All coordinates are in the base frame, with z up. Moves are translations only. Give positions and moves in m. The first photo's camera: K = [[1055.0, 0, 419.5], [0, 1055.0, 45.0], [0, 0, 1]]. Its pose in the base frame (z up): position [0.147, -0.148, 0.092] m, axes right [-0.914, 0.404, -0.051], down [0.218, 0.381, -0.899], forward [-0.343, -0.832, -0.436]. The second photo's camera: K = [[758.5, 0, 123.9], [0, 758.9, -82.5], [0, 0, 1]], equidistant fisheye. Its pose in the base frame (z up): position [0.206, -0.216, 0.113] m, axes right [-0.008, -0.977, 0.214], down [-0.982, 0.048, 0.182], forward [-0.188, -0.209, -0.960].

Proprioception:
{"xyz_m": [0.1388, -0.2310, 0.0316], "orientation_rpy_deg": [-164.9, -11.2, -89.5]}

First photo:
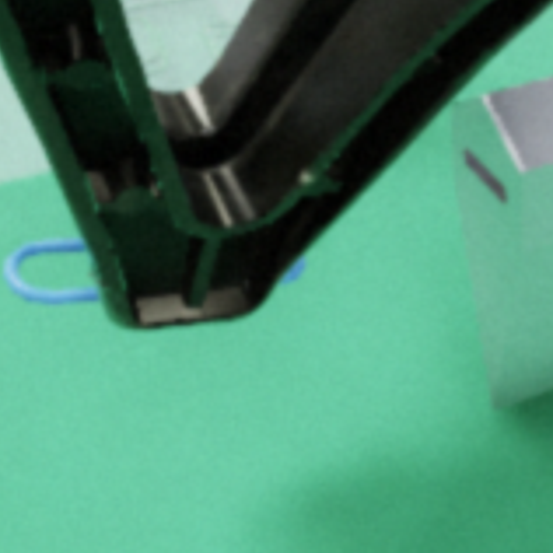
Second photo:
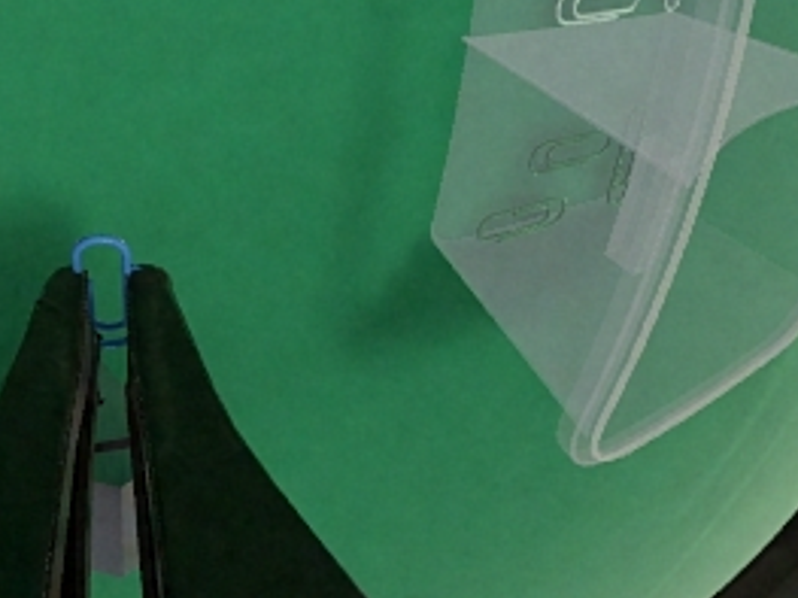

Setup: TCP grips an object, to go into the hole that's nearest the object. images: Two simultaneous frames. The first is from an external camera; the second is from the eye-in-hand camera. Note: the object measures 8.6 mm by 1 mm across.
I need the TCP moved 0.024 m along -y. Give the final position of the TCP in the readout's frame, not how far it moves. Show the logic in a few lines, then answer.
Now at [0.1388, -0.2310, 0.0316]
Move by [0.0000, -0.0240, 0.0000]
x: 0.1388 + 0.0000 = 0.1388
y: -0.2310 - 0.0240 = -0.2550
z: 0.0316 + 0.0000 = 0.0316
So: [0.1388, -0.2550, 0.0316]
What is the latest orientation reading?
[-164.9, -11.2, -89.5]
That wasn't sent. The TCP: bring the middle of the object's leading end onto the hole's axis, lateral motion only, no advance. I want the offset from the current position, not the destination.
[0.0000, 0.0014, 0.0038]
